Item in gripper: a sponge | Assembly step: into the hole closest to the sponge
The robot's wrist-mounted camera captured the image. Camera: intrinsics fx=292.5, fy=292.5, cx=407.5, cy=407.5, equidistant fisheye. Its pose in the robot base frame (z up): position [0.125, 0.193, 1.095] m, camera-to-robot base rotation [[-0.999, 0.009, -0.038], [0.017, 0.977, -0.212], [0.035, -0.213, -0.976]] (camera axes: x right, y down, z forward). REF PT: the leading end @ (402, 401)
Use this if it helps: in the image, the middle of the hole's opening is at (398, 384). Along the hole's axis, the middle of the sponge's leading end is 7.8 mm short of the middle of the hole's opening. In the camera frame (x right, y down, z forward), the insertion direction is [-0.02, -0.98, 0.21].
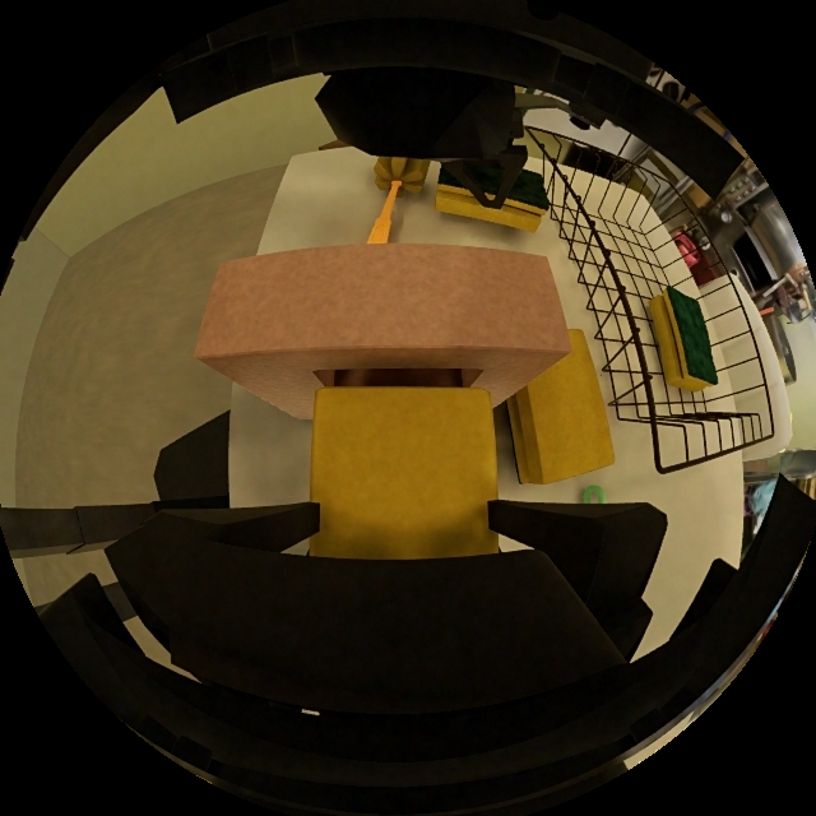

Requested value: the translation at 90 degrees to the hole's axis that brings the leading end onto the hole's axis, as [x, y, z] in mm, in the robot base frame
[1.7, 0.0, -1.7]
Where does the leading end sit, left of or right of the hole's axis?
Right
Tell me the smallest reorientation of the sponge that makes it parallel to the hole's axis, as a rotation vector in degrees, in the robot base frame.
[-4, 0, 1]
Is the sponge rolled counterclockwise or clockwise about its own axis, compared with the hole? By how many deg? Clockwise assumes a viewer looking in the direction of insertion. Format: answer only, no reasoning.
0°
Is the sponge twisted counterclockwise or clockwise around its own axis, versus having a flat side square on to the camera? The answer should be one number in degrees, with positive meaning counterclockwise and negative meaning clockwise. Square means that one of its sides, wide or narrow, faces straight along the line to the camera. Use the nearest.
-1
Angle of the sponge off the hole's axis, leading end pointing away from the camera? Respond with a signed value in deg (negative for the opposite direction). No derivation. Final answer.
4
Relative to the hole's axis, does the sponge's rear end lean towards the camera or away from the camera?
Towards
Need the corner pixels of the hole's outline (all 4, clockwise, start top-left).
(310, 370), (485, 368), (462, 396), (333, 397)
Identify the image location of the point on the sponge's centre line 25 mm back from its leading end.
(402, 461)
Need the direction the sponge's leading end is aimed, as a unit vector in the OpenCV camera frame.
[-0.01, -0.96, 0.29]
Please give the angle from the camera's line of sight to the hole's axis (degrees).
73
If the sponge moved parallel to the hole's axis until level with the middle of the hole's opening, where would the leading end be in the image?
(402, 383)
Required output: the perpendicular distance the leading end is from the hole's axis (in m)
0.0024
